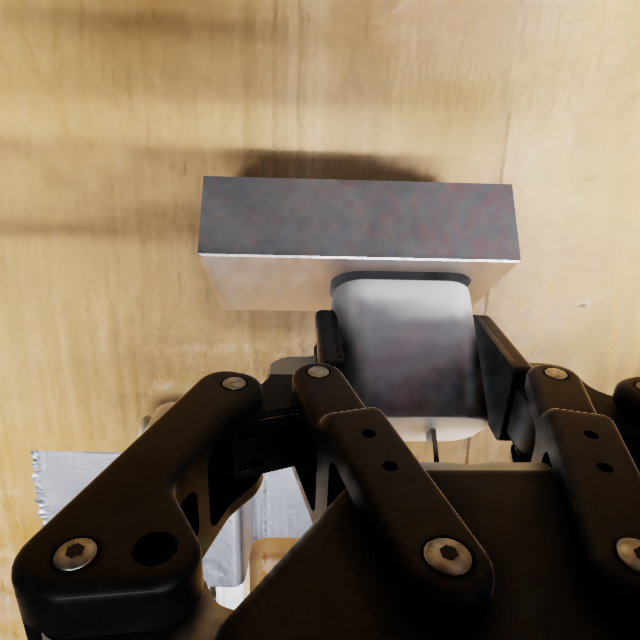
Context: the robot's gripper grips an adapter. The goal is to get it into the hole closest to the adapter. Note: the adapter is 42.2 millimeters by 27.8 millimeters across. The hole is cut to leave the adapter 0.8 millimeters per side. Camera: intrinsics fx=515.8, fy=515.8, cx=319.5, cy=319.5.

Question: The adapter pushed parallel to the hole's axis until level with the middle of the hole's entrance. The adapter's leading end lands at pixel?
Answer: (397, 288)
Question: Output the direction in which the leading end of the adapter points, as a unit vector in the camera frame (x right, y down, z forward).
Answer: [-0.01, -0.90, 0.44]
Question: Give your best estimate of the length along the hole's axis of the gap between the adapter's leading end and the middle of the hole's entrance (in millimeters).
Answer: 4.3 mm
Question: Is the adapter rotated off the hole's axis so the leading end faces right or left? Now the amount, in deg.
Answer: Left, 2.0 degrees
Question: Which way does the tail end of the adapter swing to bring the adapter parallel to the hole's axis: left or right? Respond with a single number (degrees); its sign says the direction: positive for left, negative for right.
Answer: 2.0
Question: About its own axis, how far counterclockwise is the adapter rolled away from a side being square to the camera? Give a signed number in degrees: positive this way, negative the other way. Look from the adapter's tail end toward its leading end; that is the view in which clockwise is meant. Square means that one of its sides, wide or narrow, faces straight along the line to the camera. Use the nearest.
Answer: -12.9
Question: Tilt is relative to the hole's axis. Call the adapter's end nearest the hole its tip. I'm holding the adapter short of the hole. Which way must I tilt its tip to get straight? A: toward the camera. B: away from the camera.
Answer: A
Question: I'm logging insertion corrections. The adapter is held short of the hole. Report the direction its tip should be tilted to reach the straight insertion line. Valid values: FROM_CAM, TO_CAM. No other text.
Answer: TO_CAM
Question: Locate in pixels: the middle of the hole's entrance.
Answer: (397, 288)
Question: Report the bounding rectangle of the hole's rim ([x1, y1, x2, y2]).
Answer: [329, 270, 471, 303]
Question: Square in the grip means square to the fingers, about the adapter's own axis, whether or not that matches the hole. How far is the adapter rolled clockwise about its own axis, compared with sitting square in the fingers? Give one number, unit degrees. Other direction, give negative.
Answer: 0.1
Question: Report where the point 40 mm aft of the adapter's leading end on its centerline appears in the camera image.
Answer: (407, 424)
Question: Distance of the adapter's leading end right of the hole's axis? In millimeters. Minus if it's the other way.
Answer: 0.0
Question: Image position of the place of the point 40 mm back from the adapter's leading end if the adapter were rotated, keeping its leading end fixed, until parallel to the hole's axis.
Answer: (403, 428)
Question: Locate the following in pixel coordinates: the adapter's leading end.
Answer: (397, 300)
